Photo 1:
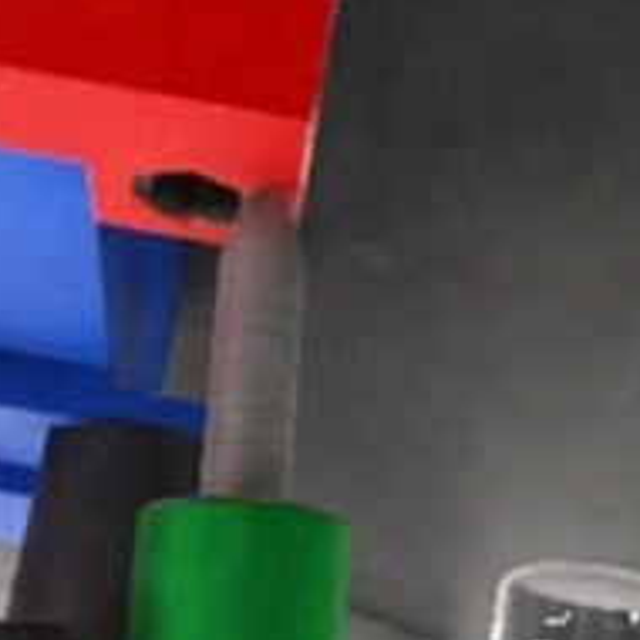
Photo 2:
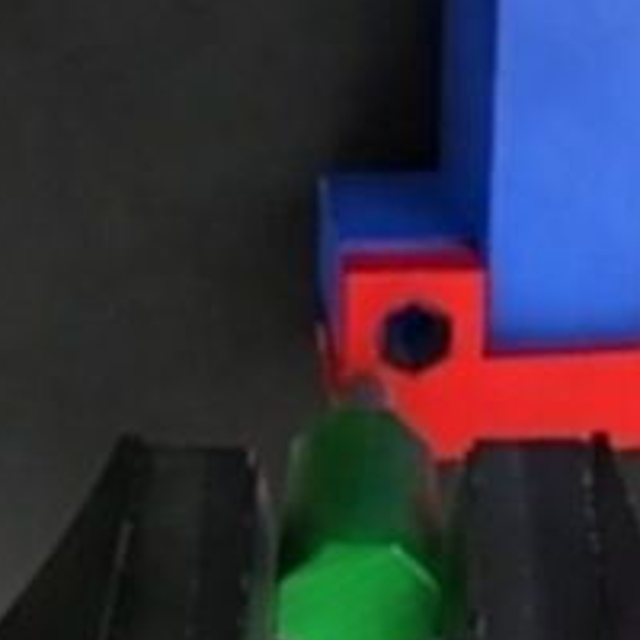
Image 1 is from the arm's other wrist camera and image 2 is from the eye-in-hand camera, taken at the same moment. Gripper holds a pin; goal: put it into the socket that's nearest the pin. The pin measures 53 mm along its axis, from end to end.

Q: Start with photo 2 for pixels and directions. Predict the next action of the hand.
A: Swing the pin's back end 6° to the right, pivoting on its leading end. Move the pin 6.9 mm to the right and 3.1 mm nearer to the camera. Then guide it straight in.
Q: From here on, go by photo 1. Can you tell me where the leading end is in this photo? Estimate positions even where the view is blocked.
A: x=267, y=194
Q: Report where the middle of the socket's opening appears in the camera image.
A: x=192, y=200
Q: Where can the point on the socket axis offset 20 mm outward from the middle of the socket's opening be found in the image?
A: x=139, y=452
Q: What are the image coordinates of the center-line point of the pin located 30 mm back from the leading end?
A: x=236, y=606
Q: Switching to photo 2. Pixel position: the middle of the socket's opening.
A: x=414, y=337
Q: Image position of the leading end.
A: x=364, y=379
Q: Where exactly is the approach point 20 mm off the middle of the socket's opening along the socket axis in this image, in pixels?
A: x=438, y=403
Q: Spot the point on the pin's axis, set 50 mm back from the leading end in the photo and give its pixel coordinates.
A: x=357, y=595
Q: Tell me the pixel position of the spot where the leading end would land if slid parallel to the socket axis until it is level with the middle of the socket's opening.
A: x=364, y=377
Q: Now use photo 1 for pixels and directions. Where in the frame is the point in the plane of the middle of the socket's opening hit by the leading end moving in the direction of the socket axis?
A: x=269, y=187
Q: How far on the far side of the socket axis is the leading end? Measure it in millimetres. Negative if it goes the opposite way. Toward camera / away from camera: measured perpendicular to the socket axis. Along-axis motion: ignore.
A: -5.2
